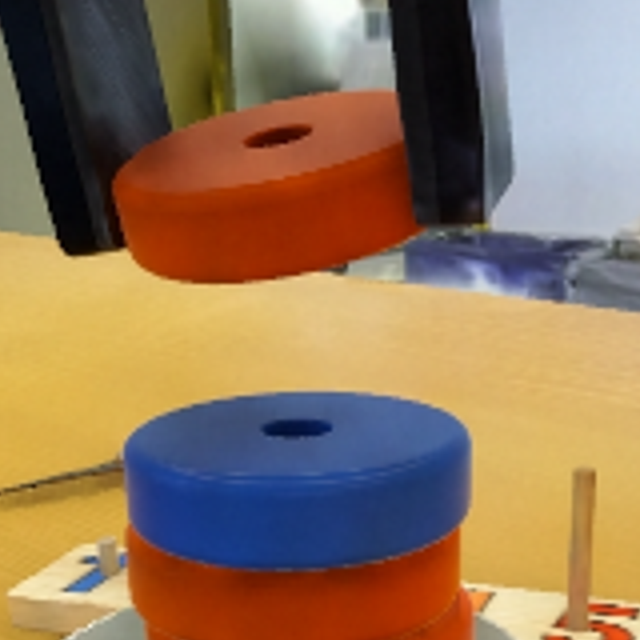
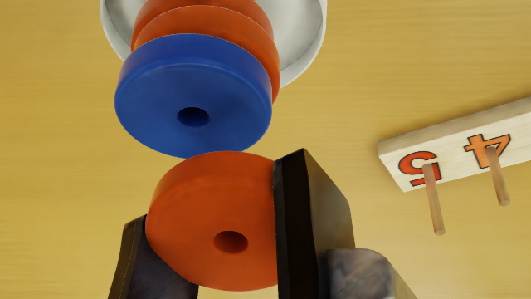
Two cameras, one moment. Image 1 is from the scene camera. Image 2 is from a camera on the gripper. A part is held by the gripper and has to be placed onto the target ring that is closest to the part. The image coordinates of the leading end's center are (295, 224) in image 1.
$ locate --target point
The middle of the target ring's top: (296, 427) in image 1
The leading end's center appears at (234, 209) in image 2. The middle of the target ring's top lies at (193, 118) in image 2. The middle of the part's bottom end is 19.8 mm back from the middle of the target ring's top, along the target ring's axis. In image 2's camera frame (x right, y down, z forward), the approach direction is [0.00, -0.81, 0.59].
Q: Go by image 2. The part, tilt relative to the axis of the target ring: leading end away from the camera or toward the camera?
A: Away
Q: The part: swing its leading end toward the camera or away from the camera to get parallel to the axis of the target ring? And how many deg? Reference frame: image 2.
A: Toward, 13.5°
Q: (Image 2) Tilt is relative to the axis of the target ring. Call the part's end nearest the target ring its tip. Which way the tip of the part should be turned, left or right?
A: It should be turned to the left.
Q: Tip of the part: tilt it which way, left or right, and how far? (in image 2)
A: 4.1° to the left
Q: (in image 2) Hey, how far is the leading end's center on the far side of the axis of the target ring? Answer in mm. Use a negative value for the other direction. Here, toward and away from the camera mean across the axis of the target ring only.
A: +7.8
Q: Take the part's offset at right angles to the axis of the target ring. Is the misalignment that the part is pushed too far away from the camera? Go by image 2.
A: Yes
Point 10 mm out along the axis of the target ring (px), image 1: (292, 334)
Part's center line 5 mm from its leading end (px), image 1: (286, 180)
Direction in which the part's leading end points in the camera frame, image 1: [0.19, 0.84, 0.52]
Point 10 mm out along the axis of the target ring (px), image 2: (190, 152)
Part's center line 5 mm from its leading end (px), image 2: (232, 226)
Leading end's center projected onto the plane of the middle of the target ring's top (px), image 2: (237, 140)
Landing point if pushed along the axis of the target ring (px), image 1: (302, 397)
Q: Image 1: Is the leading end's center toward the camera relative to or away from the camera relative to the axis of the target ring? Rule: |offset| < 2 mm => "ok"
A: Away
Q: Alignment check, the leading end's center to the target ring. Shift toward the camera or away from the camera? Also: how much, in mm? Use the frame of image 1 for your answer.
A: Toward, 13.4 mm
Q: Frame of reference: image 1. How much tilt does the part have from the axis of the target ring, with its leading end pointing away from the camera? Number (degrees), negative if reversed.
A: +10.8
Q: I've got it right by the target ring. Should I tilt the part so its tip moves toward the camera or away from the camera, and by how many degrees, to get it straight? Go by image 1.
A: Tip toward the camera, 10.8°
